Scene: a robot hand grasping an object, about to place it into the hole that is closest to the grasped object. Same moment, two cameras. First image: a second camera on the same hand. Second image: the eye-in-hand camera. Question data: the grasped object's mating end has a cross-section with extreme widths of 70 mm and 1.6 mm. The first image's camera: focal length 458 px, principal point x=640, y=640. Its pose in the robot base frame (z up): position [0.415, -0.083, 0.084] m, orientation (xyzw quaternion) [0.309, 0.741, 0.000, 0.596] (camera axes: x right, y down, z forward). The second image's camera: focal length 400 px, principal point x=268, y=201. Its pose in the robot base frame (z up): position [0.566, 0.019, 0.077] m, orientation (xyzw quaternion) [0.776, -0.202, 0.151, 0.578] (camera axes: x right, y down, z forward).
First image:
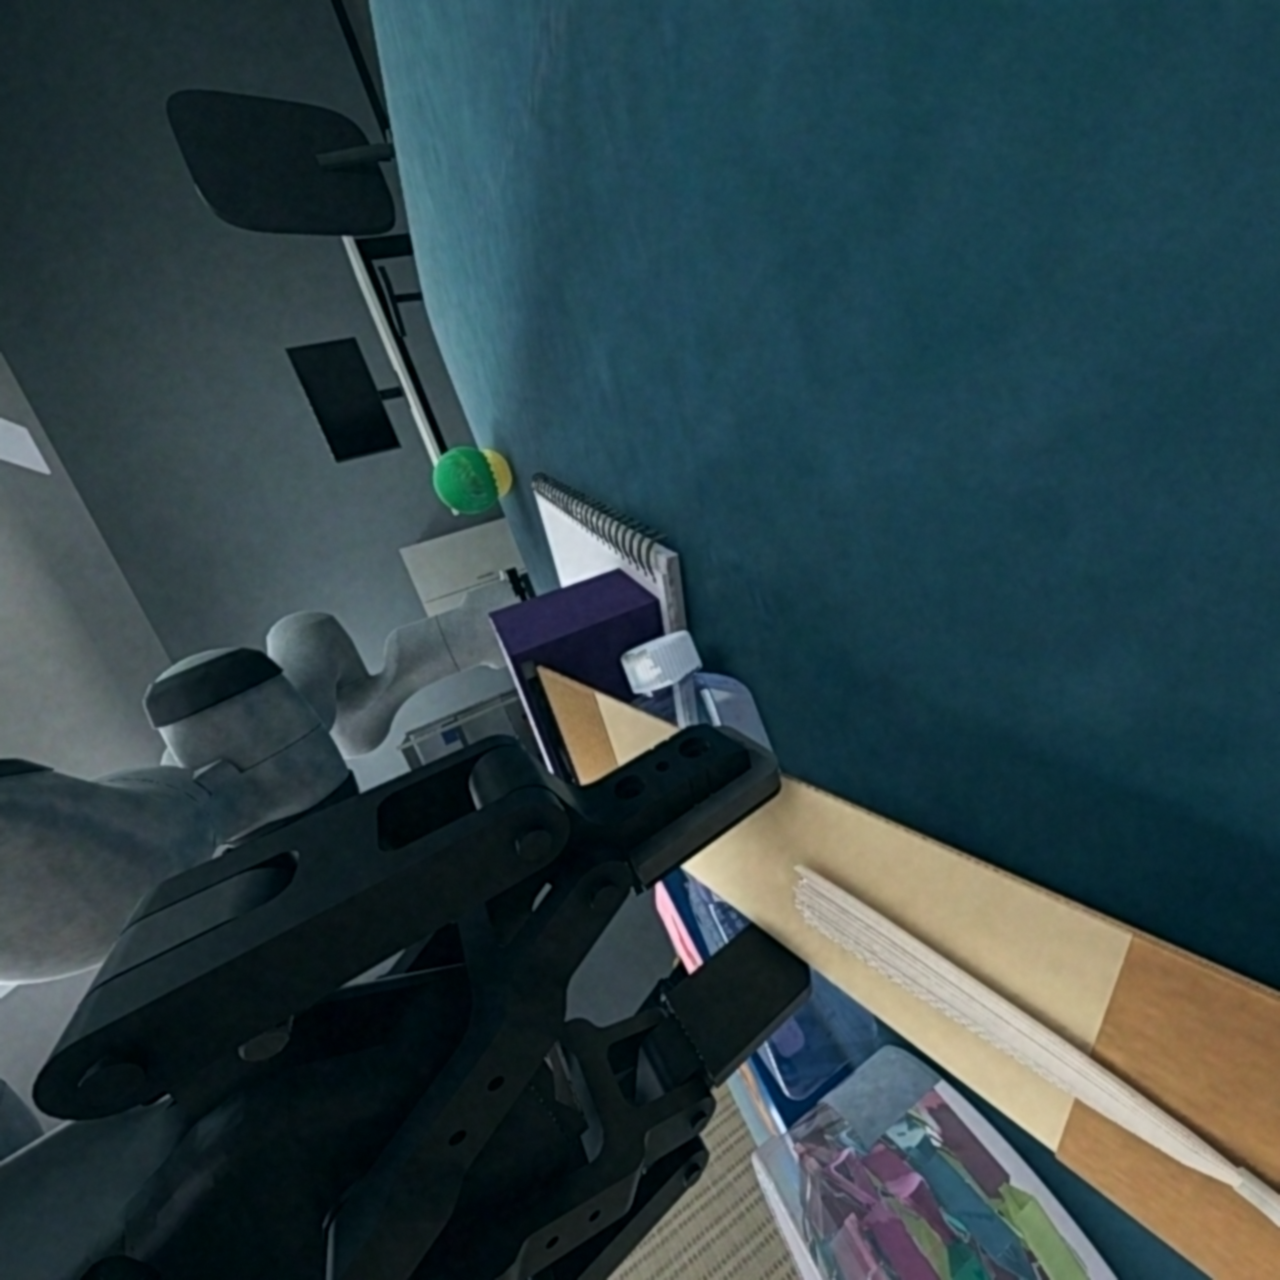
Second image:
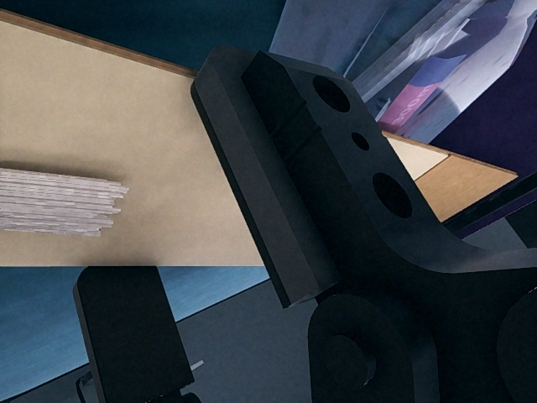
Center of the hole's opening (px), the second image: x=464, y=219
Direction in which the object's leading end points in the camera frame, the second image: [0.79, 0.10, 0.61]
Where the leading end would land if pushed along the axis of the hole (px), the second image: x=437, y=223

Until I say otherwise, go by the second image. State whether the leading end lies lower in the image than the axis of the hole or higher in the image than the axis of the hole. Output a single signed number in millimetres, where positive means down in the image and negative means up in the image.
2.2

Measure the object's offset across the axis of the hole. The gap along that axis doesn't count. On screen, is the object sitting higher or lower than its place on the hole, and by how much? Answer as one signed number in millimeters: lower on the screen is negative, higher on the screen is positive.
-2.2 mm

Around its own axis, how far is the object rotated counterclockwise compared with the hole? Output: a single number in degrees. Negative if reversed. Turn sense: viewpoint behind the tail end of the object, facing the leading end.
-1

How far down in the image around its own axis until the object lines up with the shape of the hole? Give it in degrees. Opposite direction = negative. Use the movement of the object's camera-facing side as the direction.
-1
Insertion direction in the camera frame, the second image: [0.58, -0.05, 0.81]
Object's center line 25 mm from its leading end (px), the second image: x=392, y=221
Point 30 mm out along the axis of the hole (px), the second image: x=447, y=227
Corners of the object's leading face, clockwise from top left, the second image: x=365, y=263, x=517, y=172, x=519, y=176, x=367, y=266

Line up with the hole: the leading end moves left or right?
Right

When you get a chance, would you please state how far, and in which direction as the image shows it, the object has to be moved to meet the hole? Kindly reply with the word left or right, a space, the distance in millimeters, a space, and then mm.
right 9.7 mm
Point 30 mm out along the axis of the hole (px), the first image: x=575, y=782
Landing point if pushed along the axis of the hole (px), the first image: x=556, y=720

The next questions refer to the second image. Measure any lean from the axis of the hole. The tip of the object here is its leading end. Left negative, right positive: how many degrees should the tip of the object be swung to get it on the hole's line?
-17°

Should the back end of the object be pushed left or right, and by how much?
Right, 17°
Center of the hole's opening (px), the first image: x=553, y=738
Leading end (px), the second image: x=431, y=226
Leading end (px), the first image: x=563, y=733
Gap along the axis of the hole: 10.3 mm
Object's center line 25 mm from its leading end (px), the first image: x=595, y=754
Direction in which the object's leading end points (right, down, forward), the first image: [-0.64, -0.18, 0.75]

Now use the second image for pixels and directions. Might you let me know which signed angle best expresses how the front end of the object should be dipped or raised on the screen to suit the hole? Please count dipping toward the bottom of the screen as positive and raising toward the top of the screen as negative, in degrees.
-8°
